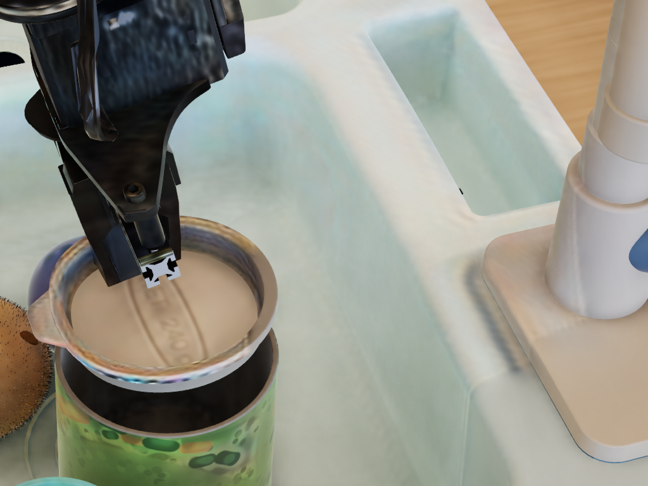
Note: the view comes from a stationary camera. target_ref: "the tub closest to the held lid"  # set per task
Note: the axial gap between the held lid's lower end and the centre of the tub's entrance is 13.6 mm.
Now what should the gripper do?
Tilt the held lid's upper end 4° to the right and 3° toward the viewer, pivoting on its lower end. Shift the held lid 1.3 mm to the right. Then push it straight in.
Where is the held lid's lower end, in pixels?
(163, 319)
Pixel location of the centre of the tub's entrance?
(167, 352)
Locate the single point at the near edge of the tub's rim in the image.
(165, 434)
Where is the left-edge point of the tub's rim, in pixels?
(60, 351)
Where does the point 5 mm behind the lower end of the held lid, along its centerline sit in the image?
(161, 305)
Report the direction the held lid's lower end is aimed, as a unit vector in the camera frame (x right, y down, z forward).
[0.01, 0.74, 0.67]
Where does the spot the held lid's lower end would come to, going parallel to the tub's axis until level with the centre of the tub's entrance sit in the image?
(162, 352)
